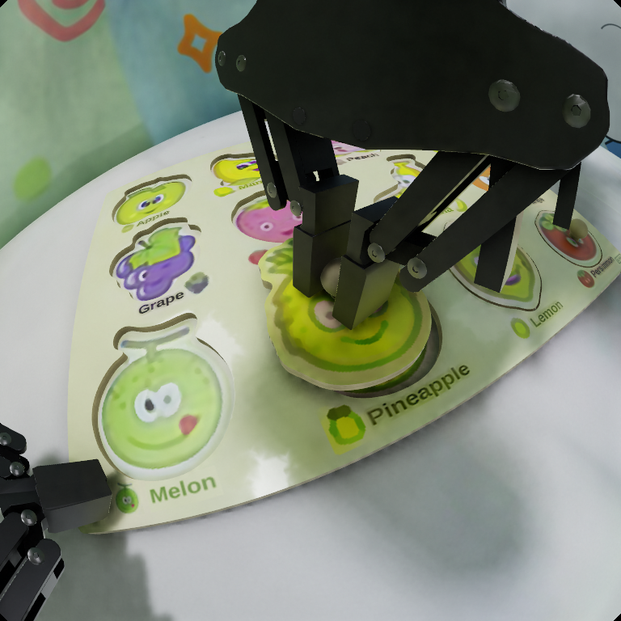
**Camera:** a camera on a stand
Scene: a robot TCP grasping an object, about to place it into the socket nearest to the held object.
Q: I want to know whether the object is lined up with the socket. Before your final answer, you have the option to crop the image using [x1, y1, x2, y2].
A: [160, 150, 530, 520]
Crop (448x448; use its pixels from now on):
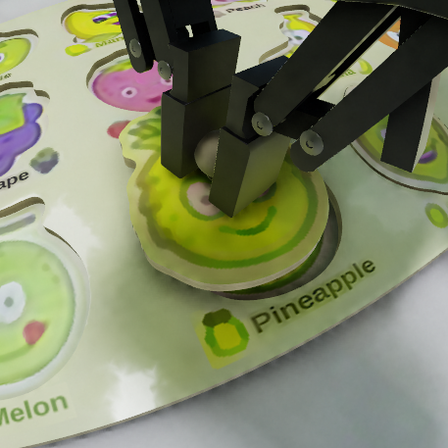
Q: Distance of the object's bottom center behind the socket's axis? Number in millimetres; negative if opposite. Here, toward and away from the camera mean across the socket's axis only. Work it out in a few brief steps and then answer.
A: Bottom at [215, 179], socket at [239, 192]
Gap along the axis ≈ 7.2 mm
Pushed straight in, it lands at [215, 195]
Its miss has a component of 4.9 px toward the viewer
Scale that way ≈ 2.84 px/mm
Offset = 4.9 / 2.84 = 1.7 mm
Answer: -1.7
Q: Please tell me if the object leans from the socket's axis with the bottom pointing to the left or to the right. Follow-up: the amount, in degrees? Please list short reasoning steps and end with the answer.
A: Bottom at [215, 179]
10 mm back along its center line: [215, 153]
If it were straight, that would be at [215, 153]
The difference has a component of 0.0 px to the left
At about 4.08 px/mm, that's 0.0 / 4.08 = 0.0 mm
Its back end leans asin(0.0 / 10) = 0° that way
Answer: 0°
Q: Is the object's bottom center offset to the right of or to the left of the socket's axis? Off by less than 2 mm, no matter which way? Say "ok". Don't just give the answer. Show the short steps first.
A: Bottom at [215, 179], socket at [239, 192]
Gap along the axis ≈ 7.2 mm
Pushed straight in, it lands at [215, 195]
Its miss has a component of 23.9 px to the left
Scale that way ≈ 3.53 px/mm
Offset = 23.9 / 3.53 = 6.8 mm
Answer: Left
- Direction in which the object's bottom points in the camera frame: [0.06, 0.61, 0.79]
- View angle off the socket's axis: 37°
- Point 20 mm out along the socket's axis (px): [244, 142]
